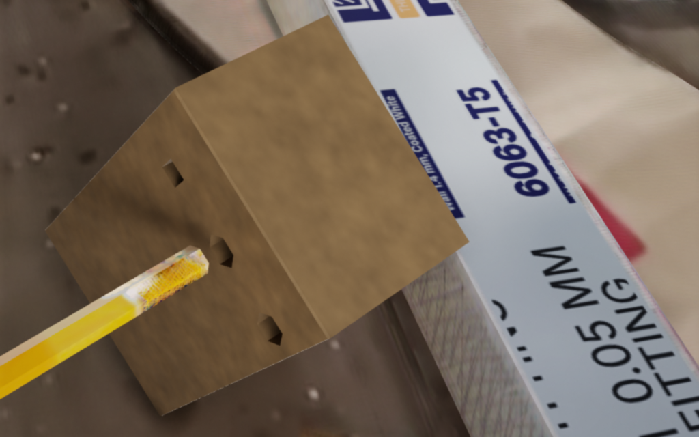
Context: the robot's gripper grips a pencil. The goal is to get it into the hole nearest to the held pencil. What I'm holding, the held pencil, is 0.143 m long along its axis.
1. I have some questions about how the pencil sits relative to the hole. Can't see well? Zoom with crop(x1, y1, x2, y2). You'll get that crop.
crop(110, 180, 280, 350)
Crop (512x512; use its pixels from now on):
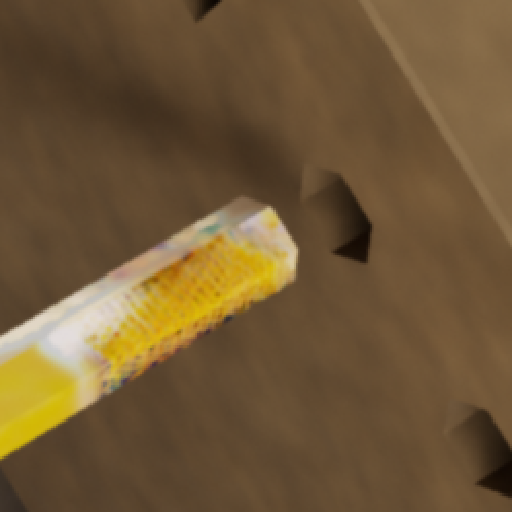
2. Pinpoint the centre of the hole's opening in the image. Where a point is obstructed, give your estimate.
x=335, y=213
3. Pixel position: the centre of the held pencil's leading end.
x=268, y=238
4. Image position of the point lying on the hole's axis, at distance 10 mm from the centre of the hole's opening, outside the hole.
x=243, y=268
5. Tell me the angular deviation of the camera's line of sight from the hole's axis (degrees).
62.0°
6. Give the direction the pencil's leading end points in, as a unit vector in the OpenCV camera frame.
[0.71, -0.44, 0.55]
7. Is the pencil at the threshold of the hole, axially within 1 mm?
no
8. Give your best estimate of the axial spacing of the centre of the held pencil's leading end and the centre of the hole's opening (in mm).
8.7 mm
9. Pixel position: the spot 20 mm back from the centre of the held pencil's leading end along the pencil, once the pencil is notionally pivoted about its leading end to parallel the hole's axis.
x=71, y=354
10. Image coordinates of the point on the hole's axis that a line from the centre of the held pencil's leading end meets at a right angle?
x=255, y=261
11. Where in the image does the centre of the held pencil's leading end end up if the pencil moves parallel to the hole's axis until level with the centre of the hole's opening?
x=349, y=190
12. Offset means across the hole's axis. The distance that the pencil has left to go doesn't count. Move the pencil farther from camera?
Yes
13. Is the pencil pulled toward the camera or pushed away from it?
pulled
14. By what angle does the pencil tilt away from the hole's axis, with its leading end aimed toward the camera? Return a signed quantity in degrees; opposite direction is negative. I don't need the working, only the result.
0.6
